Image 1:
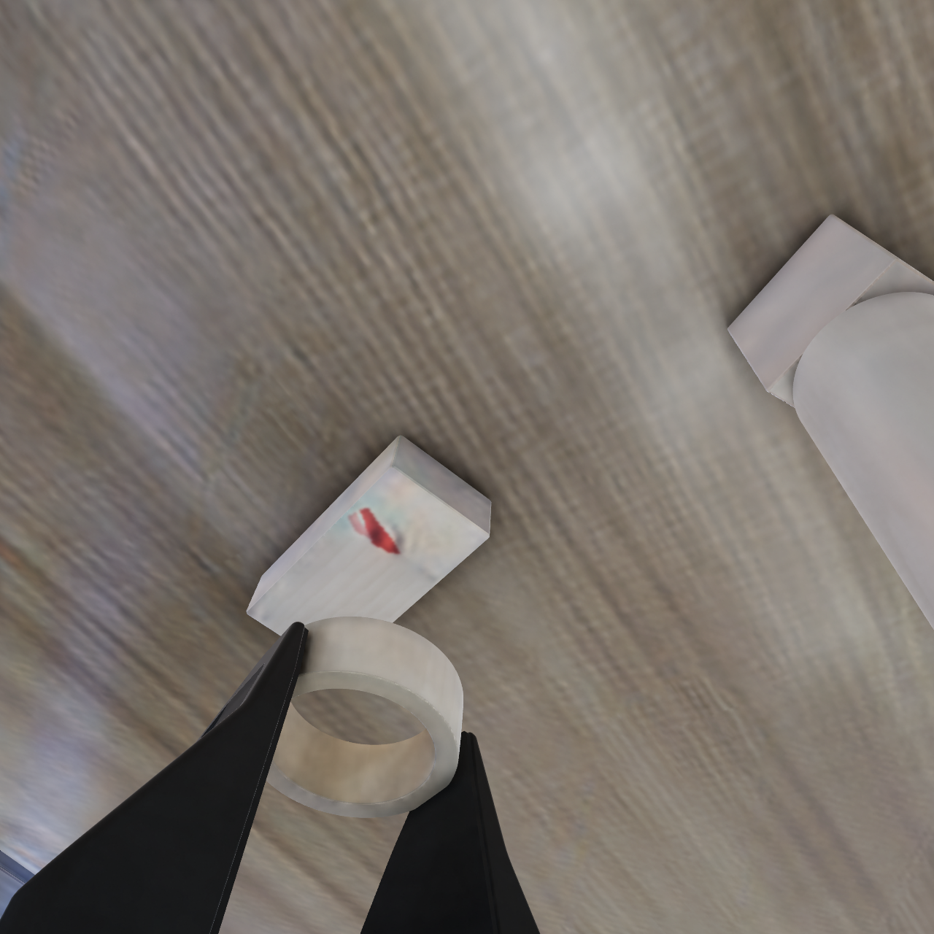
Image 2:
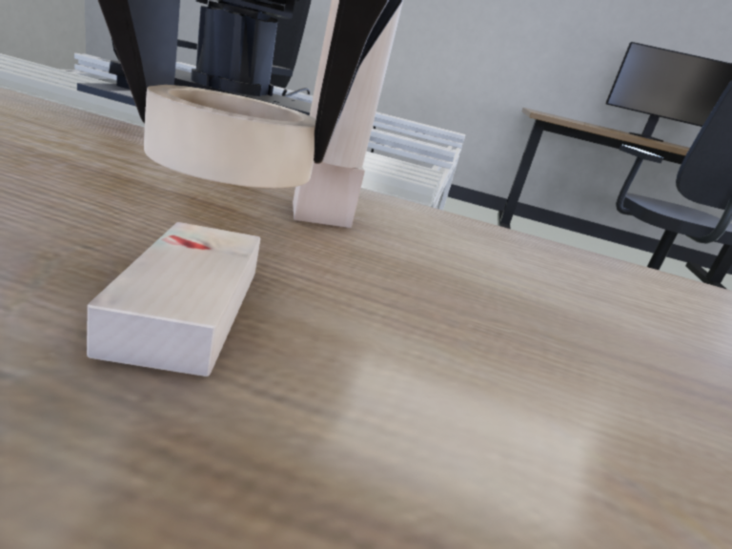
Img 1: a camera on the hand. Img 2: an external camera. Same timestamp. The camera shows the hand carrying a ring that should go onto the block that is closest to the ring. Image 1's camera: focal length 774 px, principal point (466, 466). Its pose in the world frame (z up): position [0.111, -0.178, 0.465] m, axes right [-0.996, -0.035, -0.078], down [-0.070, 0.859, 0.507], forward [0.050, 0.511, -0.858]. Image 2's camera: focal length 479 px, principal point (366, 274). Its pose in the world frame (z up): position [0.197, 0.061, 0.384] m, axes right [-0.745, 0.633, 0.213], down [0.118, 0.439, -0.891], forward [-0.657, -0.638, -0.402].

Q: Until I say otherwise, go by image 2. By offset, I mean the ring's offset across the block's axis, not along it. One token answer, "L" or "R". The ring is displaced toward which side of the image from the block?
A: R
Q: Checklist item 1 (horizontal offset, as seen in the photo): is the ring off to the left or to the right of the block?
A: Right
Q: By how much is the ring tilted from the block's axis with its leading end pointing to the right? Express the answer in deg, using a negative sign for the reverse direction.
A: -1
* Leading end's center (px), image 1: (363, 691)
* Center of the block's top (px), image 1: (361, 577)
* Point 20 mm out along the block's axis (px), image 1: (343, 635)
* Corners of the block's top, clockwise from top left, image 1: (391, 461), (491, 538), (336, 674), (243, 613)
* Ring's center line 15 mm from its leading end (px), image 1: (350, 750)
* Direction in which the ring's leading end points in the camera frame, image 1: [0.06, -0.51, 0.86]
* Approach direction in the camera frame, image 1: [0.08, -0.51, 0.86]
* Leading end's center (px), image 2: (231, 163)
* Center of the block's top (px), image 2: (192, 263)
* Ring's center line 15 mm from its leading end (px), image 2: (238, 104)
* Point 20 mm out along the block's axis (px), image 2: (197, 196)
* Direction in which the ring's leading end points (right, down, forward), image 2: [-0.23, 0.89, 0.39]
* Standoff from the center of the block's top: 30.7 mm
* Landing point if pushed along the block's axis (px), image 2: (220, 267)
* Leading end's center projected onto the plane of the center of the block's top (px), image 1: (388, 595)
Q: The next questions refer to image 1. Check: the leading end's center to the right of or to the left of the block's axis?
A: Right
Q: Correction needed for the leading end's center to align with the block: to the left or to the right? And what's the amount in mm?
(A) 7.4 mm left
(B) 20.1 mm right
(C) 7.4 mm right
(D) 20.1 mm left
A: A
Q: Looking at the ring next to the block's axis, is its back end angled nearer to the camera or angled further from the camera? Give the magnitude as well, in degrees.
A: 0 degrees
